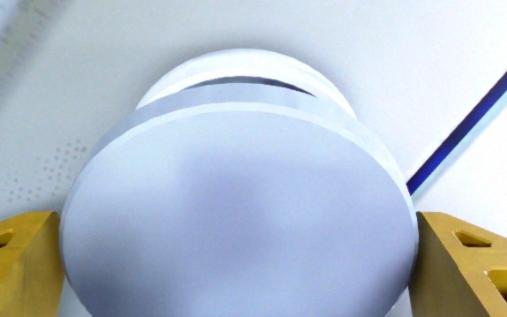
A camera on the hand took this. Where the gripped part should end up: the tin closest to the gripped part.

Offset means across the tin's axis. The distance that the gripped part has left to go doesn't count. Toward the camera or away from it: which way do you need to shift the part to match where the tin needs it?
Away

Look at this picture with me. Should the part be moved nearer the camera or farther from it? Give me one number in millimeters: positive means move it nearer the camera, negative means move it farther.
-3.2 mm

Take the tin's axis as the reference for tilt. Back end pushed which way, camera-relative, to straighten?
Toward the camera.

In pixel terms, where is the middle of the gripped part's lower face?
[242, 235]

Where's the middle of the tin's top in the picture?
[244, 201]

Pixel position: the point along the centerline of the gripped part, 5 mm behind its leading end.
[241, 252]

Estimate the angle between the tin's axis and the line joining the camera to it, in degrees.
27.0

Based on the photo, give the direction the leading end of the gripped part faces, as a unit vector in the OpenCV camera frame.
[-0.04, -0.52, 0.85]

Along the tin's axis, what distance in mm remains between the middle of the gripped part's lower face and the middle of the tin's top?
21.3 mm

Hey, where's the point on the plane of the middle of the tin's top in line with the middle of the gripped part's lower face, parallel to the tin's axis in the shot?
[243, 189]

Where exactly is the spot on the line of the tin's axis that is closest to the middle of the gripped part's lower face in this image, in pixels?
[242, 248]
